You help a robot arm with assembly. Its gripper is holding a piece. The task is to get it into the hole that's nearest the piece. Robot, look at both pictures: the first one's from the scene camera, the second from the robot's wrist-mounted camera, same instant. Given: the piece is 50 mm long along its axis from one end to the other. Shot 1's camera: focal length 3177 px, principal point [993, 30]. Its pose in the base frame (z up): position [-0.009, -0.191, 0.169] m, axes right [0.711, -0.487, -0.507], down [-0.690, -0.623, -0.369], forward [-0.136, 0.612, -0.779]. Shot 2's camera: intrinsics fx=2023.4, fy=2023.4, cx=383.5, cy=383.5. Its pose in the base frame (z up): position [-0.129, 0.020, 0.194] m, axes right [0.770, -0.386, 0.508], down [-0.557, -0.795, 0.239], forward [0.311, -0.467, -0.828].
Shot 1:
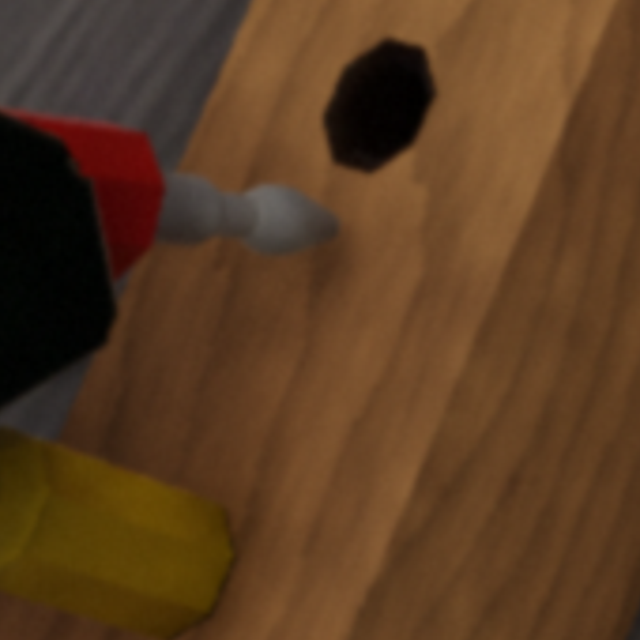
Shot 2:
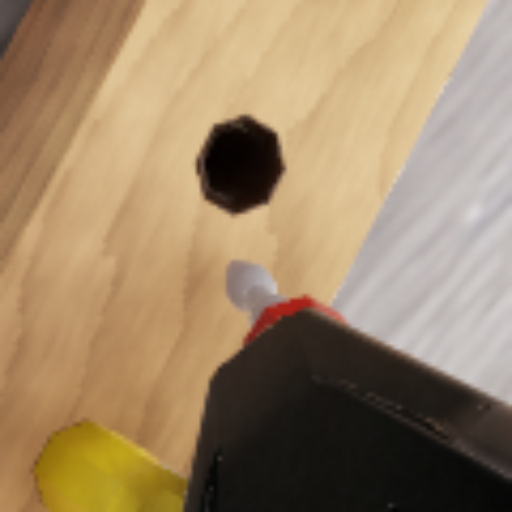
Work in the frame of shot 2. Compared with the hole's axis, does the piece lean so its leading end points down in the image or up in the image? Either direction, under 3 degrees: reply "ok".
up

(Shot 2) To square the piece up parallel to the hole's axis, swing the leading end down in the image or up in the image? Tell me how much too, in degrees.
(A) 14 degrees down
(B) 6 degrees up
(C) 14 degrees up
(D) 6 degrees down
A

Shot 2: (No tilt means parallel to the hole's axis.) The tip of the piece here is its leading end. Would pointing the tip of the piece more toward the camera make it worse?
No

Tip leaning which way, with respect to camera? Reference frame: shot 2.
Away from the camera.
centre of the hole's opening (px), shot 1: [378, 105]
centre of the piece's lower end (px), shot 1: [334, 227]
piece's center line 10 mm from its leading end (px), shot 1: [209, 213]
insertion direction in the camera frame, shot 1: [0.51, 0.37, 0.78]
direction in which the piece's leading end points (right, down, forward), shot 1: [0.60, 0.14, 0.79]
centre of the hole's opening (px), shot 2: [240, 165]
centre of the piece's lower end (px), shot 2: [234, 267]
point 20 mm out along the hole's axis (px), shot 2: [345, 200]
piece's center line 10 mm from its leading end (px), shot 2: [267, 311]
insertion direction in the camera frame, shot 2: [-0.51, -0.24, 0.83]
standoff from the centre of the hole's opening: 2.3 mm
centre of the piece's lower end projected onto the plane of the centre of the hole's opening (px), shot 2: [223, 262]
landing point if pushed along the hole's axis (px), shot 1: [357, 238]
